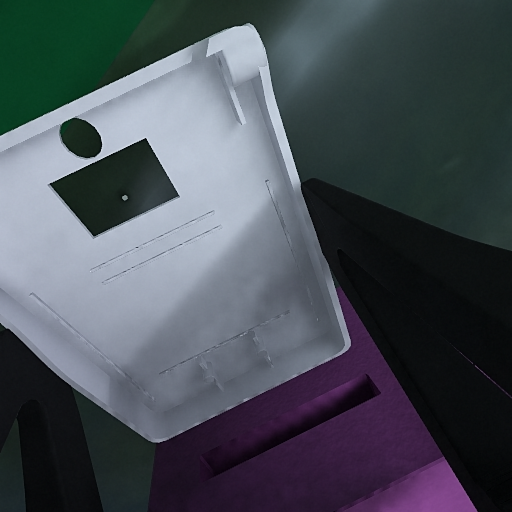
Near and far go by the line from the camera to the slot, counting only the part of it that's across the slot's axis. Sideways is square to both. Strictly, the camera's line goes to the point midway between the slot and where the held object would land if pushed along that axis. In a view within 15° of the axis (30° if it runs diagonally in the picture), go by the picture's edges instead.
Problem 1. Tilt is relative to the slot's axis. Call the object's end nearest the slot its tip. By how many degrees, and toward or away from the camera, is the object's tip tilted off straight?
13.0 degrees, away from the camera.
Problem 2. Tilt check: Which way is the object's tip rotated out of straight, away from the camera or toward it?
The tip is rotated 13.0° away from the camera.
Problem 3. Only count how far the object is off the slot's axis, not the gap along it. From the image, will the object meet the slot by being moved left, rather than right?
No
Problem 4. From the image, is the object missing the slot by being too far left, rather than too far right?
Yes
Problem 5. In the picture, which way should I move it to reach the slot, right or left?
right
